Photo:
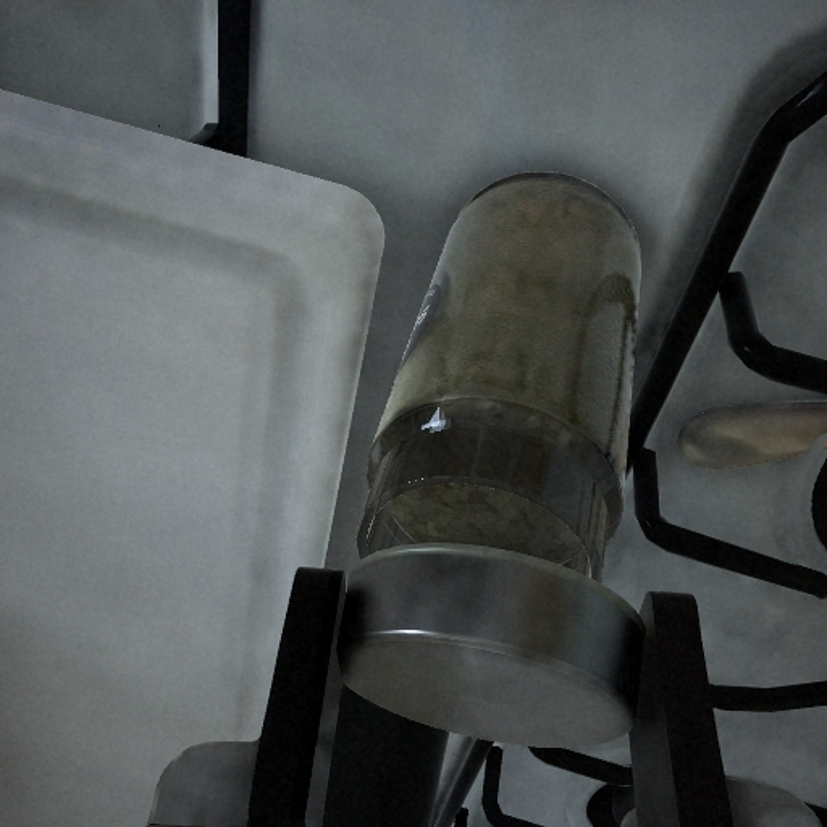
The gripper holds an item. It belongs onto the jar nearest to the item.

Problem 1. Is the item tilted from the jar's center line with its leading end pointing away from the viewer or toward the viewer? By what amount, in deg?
14.1° toward
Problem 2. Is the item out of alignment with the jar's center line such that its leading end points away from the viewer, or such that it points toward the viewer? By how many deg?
14.1° toward
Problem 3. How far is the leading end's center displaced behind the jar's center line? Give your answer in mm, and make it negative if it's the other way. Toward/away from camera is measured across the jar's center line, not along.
2.8
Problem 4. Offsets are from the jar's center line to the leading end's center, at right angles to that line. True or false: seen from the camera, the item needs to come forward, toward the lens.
True
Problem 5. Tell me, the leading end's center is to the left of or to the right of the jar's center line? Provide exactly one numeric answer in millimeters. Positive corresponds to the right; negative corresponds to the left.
4.1
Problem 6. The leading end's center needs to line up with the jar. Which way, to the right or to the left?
Left
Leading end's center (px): [493, 610]
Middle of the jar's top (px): [475, 565]
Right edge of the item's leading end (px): [644, 642]
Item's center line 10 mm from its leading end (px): [482, 674]
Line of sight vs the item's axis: 68.4°
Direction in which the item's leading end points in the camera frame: [0.21, -0.82, 0.53]
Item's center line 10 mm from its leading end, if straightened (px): [483, 667]
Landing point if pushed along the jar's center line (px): [499, 581]
